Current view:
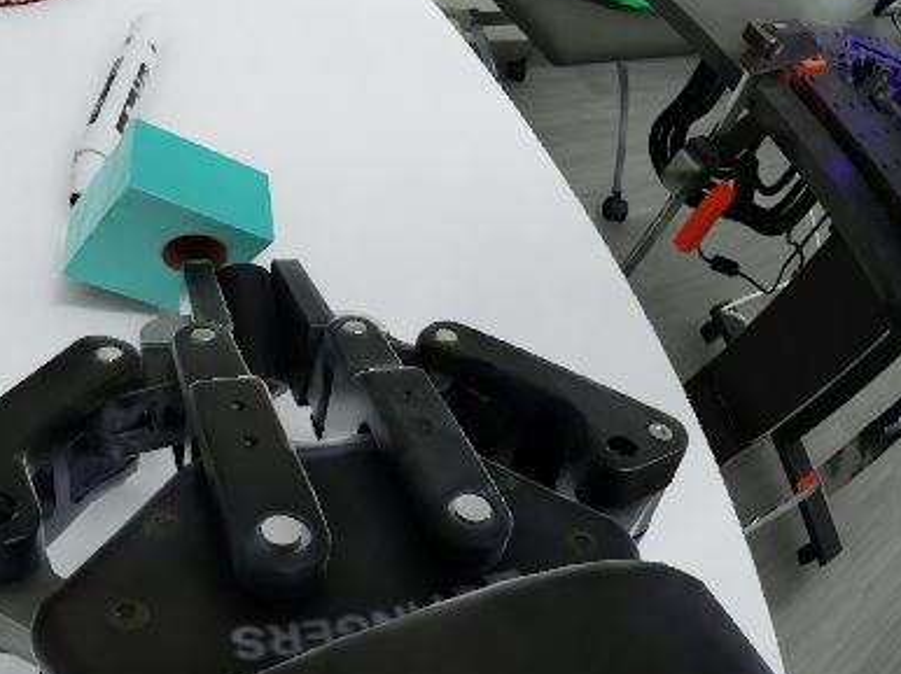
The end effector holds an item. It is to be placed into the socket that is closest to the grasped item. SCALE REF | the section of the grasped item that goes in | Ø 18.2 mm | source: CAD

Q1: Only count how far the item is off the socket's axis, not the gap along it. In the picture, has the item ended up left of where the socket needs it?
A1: No
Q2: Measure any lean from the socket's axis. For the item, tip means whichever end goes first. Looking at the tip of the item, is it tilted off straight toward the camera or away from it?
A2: Toward
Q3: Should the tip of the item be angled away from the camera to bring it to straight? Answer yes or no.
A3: yes
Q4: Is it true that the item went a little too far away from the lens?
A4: No
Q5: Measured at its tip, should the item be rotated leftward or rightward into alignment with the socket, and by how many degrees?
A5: Rightward, 5°
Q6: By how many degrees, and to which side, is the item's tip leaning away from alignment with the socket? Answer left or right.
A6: 5 degrees, left
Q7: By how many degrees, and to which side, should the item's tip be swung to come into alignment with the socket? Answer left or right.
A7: 5 degrees, right
